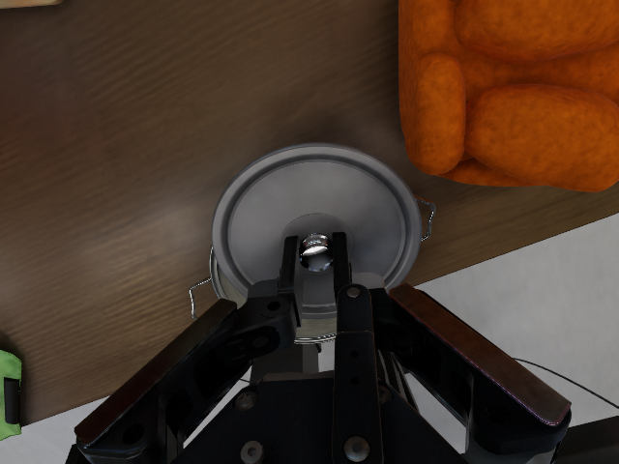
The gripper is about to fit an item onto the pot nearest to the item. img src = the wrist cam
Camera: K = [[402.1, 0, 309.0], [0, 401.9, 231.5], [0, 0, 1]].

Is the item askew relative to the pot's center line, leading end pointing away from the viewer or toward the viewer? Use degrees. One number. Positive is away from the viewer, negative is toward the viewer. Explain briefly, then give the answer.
If it were straight, the item would be seen about 28° from end-on
It's seen about 33° from end-on
Its tail end leans 33 - 28 = 5° away from the viewer, so its leading end points toward the viewer
So: -5

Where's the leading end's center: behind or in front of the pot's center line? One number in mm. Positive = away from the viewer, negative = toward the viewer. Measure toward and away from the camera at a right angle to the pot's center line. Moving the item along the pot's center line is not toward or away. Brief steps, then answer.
Leading end at (316, 235), pot at (305, 272)
Gap along the axis ≈ 7.3 mm
Pushed straight on, it lands at (316, 228)
Its miss has a component of 43.8 px toward the viewer
Scale that way ≈ 1.71 px/mm
Offset = 43.8 / 1.71 = 25.6 mm
So: -25.6
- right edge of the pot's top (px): (401, 271)
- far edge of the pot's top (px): (306, 345)
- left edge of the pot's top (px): (208, 274)
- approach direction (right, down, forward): [-0.01, -0.47, 0.89]
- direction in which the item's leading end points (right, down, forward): [-0.01, -0.54, 0.84]
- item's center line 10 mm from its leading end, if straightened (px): (317, 246)
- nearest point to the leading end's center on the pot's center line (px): (304, 280)
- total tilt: 5 degrees
